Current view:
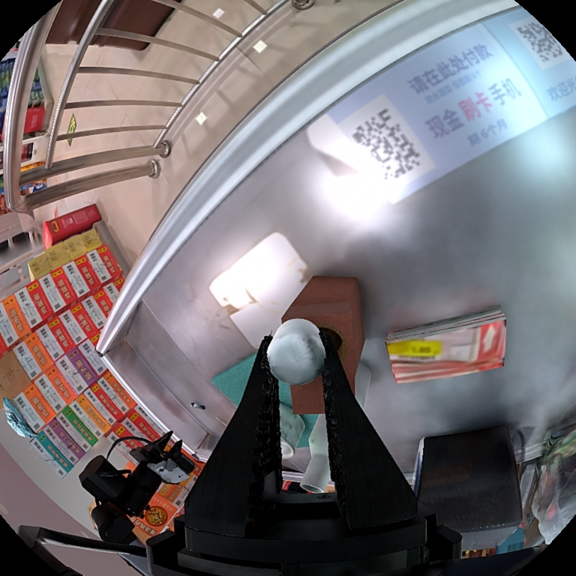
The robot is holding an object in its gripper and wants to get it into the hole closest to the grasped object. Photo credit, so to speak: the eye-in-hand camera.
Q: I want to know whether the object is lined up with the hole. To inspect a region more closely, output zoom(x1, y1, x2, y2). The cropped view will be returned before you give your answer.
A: zoom(240, 240, 380, 380)
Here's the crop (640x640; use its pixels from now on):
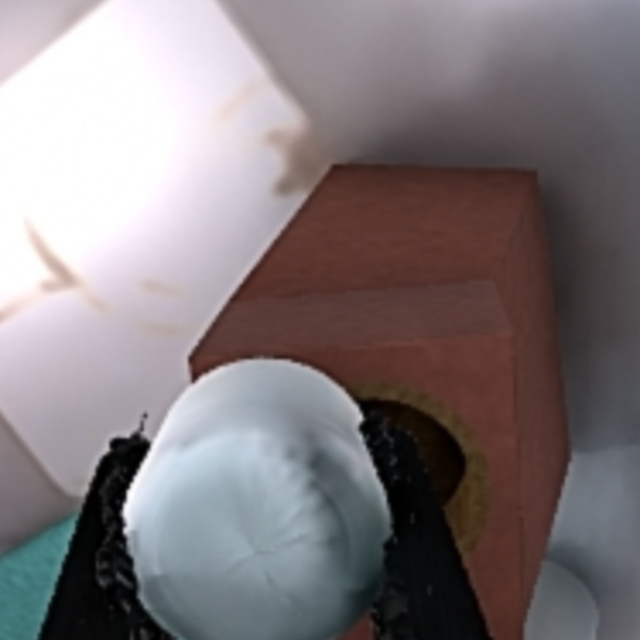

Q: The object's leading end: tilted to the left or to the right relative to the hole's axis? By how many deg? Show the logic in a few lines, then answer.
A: Leading end at (264, 466)
20 mm back along its center line: (257, 525)
If it were straight, that would be at (238, 543)
The difference has a component of 16.0 px to the right
At about 11.11 px/mm, that's 16.0 / 11.11 = 1.4 mm
Its rear end leans asin(1.4 / 20) = 4° that way, so its leading end points to the left
=> 4 degrees left

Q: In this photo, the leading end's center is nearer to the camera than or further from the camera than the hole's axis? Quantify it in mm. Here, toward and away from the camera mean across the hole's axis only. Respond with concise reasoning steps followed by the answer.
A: Leading end at (264, 466), hole at (370, 496)
Gap along the axis ≈ 18.3 mm
Pushed straight in, it lands at (282, 413)
Its miss has a component of 64.8 px nearer to the camera
Scale that way ≈ 7.63 px/mm
Offset = 64.8 / 7.63 = 8.5 mm
=> 8.5 mm nearer

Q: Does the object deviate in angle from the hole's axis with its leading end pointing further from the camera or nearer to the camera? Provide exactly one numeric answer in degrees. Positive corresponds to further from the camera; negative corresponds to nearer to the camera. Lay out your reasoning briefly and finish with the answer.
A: If it were straight, the object would be seen about 22° from end-on
It's seen about 16° from end-on
Its rear end leans 22 - 16 = 6° nearer to the camera, so its leading end points further from the camera
=> 6
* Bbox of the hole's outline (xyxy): [268, 398, 473, 587]
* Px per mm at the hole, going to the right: 8.1
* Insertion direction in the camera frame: [0.16, -0.15, 0.98]
